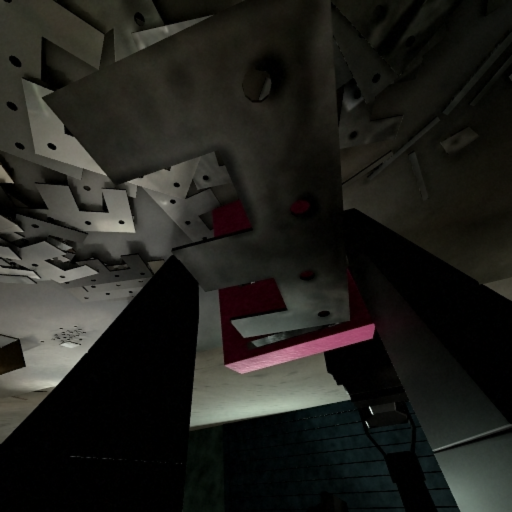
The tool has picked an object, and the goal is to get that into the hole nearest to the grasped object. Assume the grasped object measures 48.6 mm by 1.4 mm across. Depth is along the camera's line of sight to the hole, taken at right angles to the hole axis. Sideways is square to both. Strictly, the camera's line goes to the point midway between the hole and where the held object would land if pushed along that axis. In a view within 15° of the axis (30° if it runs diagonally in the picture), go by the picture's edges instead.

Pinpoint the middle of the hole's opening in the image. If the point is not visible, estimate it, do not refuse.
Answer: [293, 333]
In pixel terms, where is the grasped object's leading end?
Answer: [294, 328]
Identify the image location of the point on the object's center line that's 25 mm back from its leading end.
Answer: [281, 299]
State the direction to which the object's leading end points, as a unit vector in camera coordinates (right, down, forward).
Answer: [0.31, 0.65, 0.70]
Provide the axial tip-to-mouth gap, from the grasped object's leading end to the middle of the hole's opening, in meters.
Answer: 0.027
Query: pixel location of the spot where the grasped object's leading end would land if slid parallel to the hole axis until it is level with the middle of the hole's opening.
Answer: [303, 344]
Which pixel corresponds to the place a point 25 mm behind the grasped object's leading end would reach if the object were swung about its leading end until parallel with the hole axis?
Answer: [281, 306]
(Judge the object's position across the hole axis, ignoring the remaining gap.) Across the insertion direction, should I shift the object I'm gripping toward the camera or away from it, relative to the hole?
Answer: I should shift it away from the camera.
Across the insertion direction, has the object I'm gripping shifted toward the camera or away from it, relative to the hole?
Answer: It has shifted toward the camera.
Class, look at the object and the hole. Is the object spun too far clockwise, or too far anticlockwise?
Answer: clockwise
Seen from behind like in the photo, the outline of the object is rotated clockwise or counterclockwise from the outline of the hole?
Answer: clockwise
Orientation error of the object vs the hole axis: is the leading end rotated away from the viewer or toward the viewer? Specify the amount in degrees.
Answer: 5.7° toward
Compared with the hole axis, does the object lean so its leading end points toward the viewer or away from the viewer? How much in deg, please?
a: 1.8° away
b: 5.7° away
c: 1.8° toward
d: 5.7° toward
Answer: d
